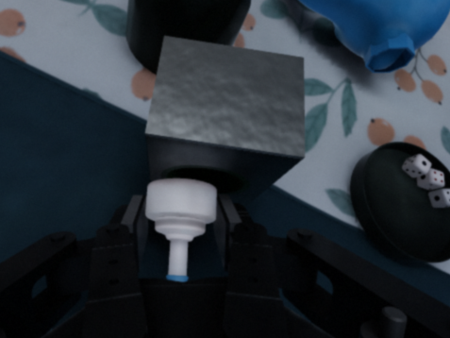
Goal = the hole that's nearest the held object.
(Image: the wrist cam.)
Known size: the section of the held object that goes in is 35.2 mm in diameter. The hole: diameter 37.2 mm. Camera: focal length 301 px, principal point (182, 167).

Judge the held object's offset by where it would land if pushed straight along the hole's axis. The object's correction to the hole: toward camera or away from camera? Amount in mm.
Toward camera, 9.1 mm.
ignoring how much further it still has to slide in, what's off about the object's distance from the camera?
it's too far
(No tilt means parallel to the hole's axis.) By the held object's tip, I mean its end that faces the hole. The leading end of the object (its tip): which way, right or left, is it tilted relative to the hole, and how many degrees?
Left, 5°
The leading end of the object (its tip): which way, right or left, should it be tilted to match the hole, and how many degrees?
Right, 5°
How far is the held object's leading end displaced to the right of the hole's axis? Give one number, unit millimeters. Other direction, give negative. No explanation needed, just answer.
-10.6
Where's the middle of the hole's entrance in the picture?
(204, 182)
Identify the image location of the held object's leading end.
(182, 188)
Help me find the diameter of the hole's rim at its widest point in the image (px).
78
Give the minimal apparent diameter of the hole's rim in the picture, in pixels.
24
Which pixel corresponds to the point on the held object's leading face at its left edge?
(147, 187)
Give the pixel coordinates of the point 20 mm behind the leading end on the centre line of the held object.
(180, 228)
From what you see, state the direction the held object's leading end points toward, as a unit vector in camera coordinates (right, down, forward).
[0.05, -0.94, 0.34]
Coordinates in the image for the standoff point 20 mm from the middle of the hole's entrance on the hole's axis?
(199, 223)
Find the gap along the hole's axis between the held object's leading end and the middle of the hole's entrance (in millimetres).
2.0
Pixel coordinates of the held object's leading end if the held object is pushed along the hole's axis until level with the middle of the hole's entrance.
(182, 184)
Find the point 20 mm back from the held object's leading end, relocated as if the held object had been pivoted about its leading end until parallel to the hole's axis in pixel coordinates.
(176, 227)
